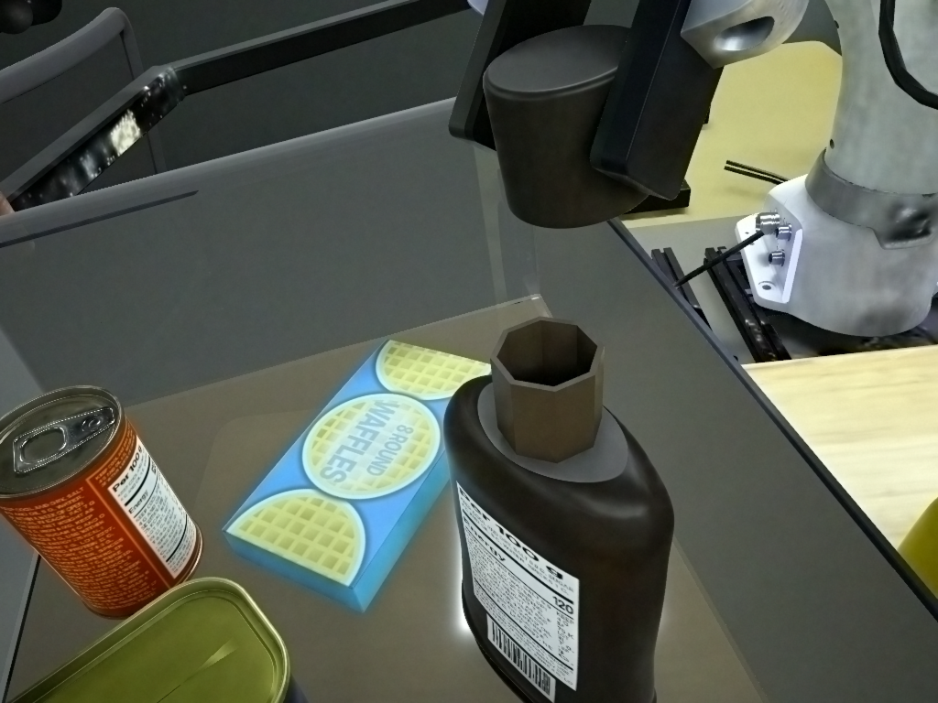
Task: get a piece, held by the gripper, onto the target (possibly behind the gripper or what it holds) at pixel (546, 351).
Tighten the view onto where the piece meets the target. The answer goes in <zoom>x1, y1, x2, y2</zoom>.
<zoom>350, 0, 820, 470</zoom>
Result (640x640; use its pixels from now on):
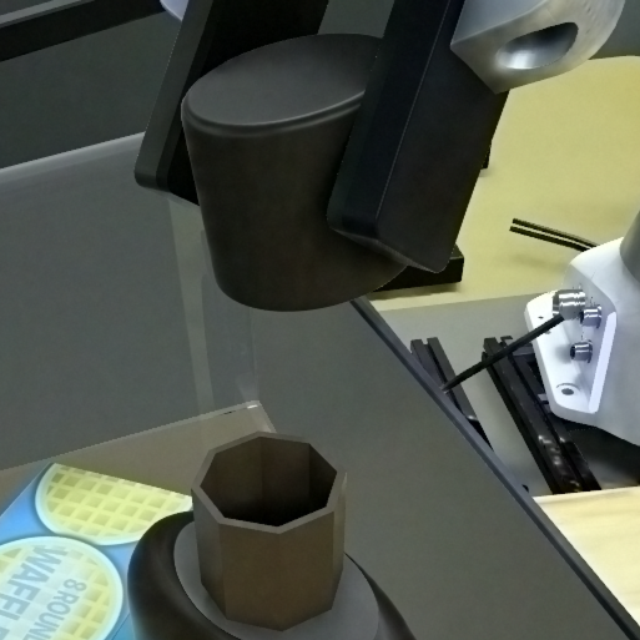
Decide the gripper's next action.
Swing the piece's back end 8.1 degrees right, pivoting on its bottom. Shift the piece 7.7 mm left and 14.1 mm to the near side. Then slide it straight on.
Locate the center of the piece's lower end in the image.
(314, 254)
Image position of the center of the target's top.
(268, 479)
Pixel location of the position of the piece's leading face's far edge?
(311, 205)
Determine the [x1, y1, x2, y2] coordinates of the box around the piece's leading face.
[214, 202, 419, 313]
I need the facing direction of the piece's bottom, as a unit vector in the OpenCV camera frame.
[0.25, 0.71, 0.66]
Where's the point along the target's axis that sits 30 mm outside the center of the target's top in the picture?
(261, 320)
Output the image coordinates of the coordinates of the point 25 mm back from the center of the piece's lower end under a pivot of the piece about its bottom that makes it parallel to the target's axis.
(315, 82)
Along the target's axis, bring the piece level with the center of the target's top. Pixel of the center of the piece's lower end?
(313, 423)
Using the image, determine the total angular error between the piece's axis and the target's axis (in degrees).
8.3 degrees
